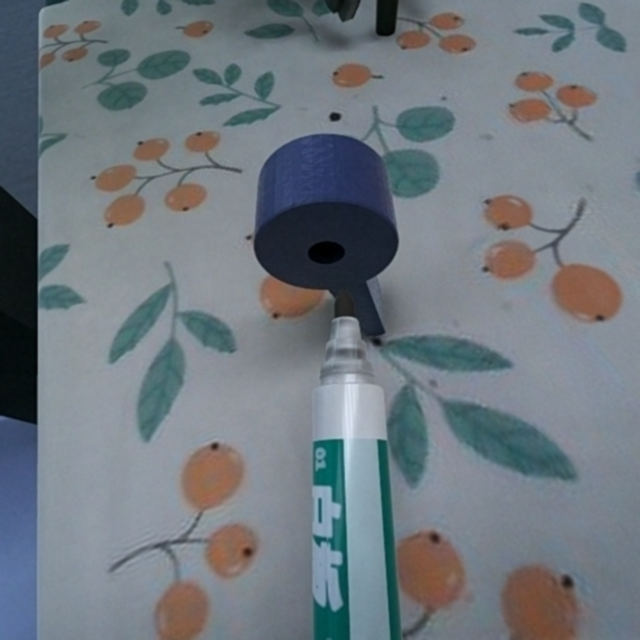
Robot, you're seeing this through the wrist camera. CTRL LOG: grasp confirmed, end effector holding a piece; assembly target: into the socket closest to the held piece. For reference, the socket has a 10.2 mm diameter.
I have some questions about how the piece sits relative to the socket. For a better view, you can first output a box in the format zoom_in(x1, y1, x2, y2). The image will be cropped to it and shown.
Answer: zoom_in(220, 190, 450, 420)
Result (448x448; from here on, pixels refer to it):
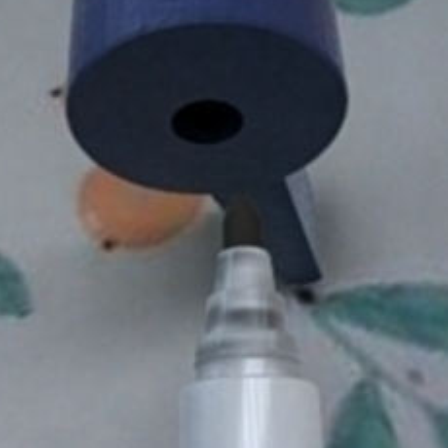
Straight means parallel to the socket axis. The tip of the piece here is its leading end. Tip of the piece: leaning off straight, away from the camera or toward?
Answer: Toward
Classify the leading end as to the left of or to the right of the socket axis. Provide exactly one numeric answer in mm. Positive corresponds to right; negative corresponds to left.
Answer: 4
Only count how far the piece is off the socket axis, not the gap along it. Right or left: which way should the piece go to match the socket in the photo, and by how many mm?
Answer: Left, 4 mm
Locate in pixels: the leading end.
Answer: (241, 196)
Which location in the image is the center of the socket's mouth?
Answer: (207, 123)
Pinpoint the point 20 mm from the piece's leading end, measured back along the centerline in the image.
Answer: (246, 343)
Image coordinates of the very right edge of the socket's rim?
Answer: (243, 120)
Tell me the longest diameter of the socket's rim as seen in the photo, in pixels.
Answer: 73 px
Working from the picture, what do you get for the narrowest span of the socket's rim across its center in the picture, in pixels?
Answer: 44 px
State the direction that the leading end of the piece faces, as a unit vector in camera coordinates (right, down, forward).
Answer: [-0.01, -0.92, 0.39]
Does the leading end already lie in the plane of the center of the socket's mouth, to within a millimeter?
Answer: no
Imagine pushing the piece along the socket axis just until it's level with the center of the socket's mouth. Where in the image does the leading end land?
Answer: (236, 122)
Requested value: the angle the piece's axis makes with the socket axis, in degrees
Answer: 4°
